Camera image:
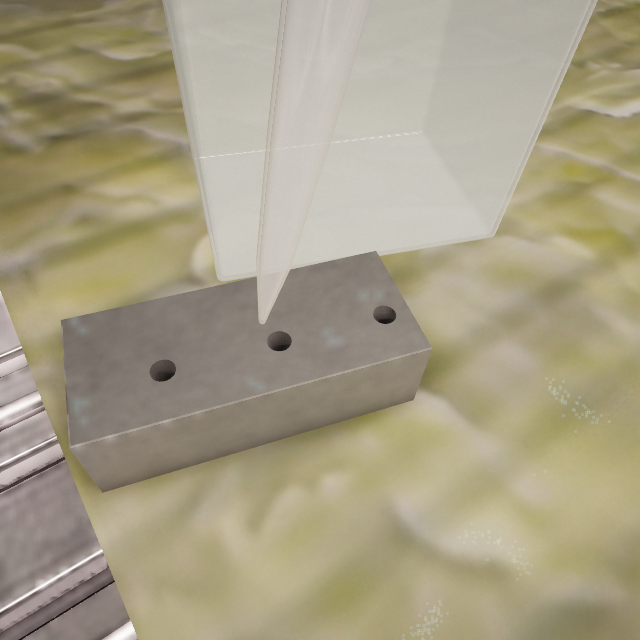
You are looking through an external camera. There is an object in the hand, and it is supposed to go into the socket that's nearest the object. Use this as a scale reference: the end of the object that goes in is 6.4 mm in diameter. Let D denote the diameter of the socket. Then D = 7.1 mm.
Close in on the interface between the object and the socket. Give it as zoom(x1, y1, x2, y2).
zoom(210, 220, 350, 360)
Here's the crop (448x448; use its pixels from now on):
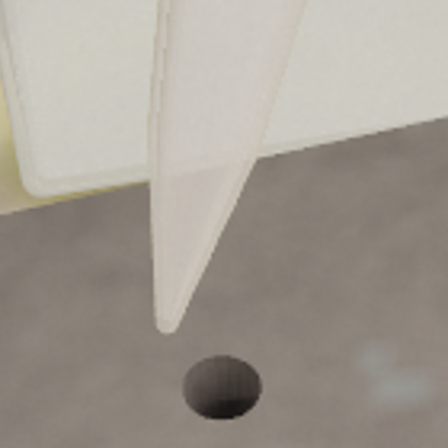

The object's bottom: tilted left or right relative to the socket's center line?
left

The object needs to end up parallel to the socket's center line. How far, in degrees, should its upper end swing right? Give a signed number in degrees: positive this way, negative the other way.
-6.2

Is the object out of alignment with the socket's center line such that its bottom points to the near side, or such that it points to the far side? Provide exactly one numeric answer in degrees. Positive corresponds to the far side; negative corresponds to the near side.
15.6

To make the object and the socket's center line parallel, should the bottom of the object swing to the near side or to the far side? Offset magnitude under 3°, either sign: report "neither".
near side

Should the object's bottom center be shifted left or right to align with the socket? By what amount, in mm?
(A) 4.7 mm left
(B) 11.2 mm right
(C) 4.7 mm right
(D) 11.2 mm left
C

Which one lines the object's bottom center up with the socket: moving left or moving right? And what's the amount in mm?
4.7 mm right

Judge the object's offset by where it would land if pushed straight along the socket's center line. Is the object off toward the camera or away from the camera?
away from the camera

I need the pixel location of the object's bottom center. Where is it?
(166, 323)

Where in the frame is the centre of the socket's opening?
(221, 387)

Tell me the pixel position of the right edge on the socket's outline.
(261, 385)

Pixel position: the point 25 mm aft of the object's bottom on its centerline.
(191, 200)

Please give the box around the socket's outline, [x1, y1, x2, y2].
[182, 355, 261, 420]

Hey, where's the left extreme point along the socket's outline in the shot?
(181, 389)

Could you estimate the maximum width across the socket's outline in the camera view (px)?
80

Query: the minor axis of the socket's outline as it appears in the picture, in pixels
64

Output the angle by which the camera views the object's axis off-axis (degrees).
23.2

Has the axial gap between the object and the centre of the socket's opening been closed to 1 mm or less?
yes

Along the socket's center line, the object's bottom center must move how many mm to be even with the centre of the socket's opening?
0.3 mm

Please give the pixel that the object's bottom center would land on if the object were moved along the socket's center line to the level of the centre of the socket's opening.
(166, 325)

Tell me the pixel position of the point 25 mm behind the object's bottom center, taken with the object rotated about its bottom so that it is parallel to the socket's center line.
(154, 132)

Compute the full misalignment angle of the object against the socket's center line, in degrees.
16.7
